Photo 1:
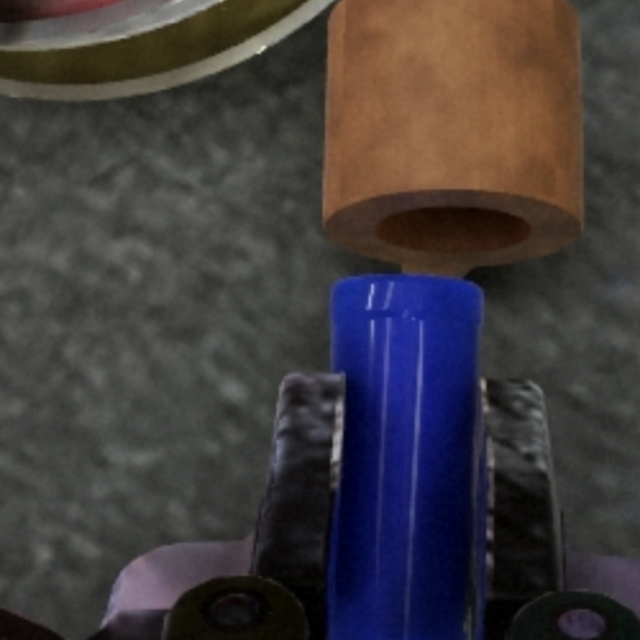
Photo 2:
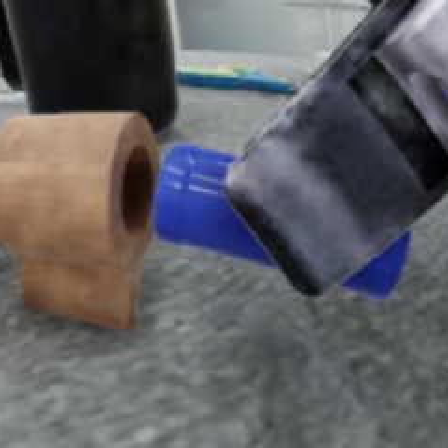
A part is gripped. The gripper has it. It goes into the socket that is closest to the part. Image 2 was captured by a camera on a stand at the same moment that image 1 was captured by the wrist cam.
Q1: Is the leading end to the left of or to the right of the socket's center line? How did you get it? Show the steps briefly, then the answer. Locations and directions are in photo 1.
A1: Leading end at (407, 284), socket at (453, 230)
Gap along the axis ≈ 7.1 mm
Pushed straight in, it lands at (408, 224)
Its miss has a component of 45.1 px to the left
Scale that way ≈ 8.73 px/mm
Offset = 45.1 / 8.73 = 5.2 mm
So: left

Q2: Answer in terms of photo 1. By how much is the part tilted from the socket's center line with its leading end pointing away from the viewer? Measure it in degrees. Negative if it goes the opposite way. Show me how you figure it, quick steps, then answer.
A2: If it were straight, the part would be seen about 74° from end-on
It's seen about 81° from end-on
Its back end leans 81 - 74 = 7° away from the viewer, so its leading end points toward the viewer
So: -7

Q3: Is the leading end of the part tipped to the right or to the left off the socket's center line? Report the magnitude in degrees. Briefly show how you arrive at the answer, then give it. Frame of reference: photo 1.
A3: Leading end at (407, 284)
30 mm back along its center line: (399, 556)
If it were straight, that would be at (403, 554)
The difference has a component of 4.0 px to the left
At about 9.25 px/mm, that's 4.0 / 9.25 = 0.4 mm
Its back end leans asin(0.4 / 30) = 1° that way, so its leading end points to the right
So: right, 1°

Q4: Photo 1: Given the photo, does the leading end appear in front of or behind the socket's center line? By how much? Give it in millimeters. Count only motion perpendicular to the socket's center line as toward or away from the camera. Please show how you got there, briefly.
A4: Photo 1: leading end at (407, 284), socket at (453, 230)
Photo 2: leading end at (167, 191), socket at (138, 192)
Let g be the gap along the axis, d the offset away from photo 1's camera, and s the offset to the right in photo 1
s ≈ -5.2 mm
In photo 1 it looks 6.1 mm out along the axis: 0.95 g + 0.3 d = 6.1
In photo 2 it looks -0.6 mm across the axis (down is positive): 0.96 d - 0.29 s = -0.6
Solving: g = 7.1 mm, d = -2.2 mm
So: in front, 2.2 mm
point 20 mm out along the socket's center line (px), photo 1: (452, 401)
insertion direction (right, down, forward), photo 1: [0.00, -0.95, 0.32]
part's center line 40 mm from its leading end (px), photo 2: (392, 251)
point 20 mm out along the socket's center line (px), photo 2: (244, 202)
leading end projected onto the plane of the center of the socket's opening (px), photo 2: (129, 188)

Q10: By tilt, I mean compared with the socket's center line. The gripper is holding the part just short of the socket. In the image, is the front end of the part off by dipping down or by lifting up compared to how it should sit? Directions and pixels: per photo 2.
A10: up

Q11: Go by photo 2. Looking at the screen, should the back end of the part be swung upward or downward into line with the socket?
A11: upward
